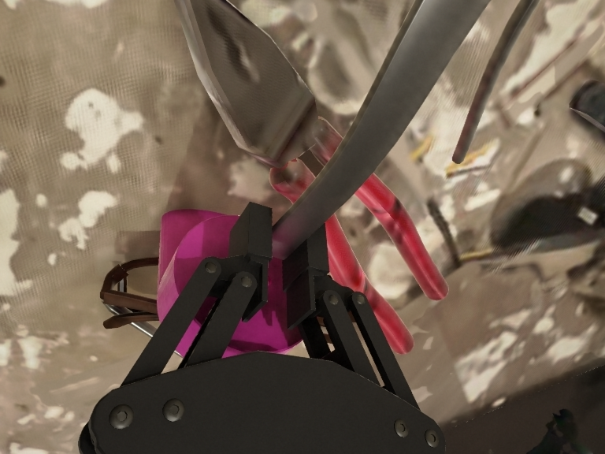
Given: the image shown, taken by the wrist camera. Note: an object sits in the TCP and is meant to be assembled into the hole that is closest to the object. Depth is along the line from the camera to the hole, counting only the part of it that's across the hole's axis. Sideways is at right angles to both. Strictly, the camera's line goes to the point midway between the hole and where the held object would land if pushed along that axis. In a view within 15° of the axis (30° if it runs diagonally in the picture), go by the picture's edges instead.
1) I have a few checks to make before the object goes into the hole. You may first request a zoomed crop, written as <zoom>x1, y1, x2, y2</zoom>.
<zoom>210, 140, 380, 310</zoom>
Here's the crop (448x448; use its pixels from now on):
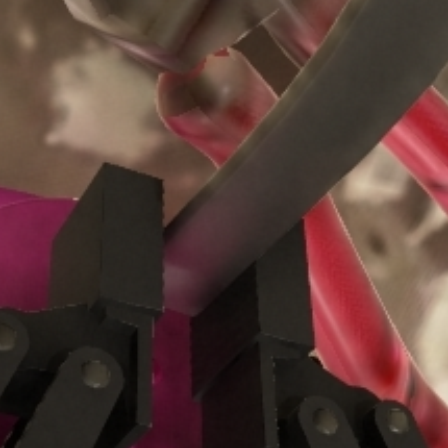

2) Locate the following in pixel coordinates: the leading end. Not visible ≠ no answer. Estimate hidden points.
(159, 297)

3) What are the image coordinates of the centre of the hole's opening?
(113, 362)

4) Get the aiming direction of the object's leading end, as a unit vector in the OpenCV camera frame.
[-0.42, 0.50, 0.76]

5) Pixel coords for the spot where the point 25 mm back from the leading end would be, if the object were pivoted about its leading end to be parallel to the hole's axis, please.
(250, 182)

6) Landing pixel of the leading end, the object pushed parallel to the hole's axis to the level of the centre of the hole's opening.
(121, 345)

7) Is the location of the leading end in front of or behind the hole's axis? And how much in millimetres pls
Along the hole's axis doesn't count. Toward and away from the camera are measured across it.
3 mm behind

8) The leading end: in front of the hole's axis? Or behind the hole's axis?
behind

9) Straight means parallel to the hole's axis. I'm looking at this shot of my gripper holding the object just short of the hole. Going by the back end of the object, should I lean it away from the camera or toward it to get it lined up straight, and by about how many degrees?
Away from the camera, 7°

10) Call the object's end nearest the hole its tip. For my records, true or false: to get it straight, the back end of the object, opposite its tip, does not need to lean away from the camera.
False

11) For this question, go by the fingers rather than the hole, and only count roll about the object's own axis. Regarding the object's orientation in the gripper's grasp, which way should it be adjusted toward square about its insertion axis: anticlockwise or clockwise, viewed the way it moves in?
Anticlockwise

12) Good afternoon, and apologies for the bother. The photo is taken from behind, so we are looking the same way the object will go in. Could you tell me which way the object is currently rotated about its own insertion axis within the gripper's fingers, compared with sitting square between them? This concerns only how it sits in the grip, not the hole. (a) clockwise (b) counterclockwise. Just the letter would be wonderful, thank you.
a
